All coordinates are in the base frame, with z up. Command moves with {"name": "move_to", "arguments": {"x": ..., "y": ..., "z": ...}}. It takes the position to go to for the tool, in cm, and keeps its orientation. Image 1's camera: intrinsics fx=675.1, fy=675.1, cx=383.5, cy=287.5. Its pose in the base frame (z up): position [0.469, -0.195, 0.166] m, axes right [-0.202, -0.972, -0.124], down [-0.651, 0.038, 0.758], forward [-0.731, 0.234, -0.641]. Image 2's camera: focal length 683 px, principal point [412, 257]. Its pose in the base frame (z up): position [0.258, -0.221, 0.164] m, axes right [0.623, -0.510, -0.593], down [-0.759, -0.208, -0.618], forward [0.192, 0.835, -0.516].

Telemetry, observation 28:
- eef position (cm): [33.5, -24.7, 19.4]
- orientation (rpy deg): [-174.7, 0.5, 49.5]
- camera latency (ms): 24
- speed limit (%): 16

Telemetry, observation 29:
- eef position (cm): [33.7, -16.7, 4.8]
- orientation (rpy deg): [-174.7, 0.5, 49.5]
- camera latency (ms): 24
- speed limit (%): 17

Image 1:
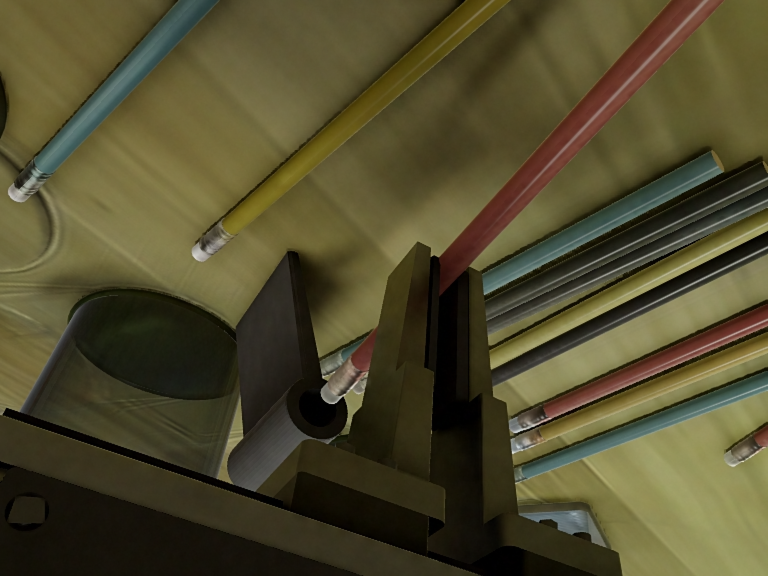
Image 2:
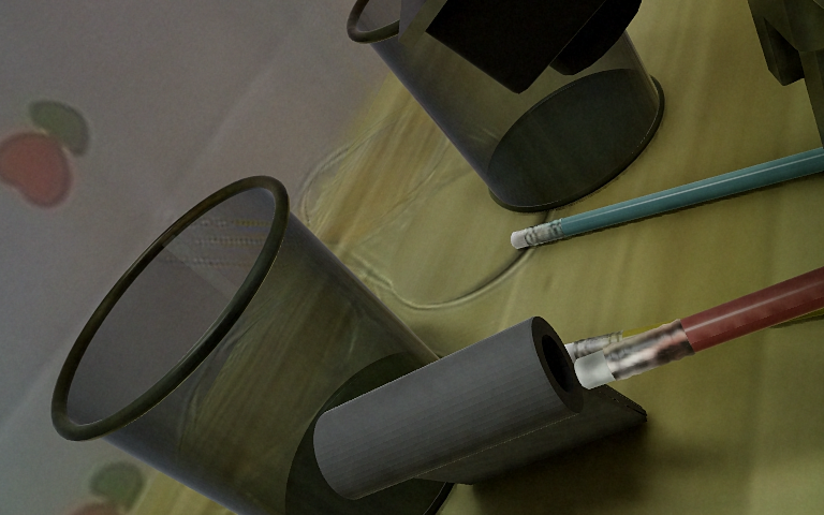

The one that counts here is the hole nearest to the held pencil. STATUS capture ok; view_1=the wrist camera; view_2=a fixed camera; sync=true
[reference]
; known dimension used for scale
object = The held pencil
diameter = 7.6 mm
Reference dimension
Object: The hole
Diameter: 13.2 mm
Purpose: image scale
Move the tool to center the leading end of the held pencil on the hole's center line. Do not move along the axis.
{"name": "move_to", "arguments": {"x": 33.8, "y": -16.6, "z": 5.2}}
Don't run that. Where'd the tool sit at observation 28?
[33.5, -24.7, 19.4]
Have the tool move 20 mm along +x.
{"name": "move_to", "arguments": {"x": 35.7, "y": -16.7, "z": 4.8}}
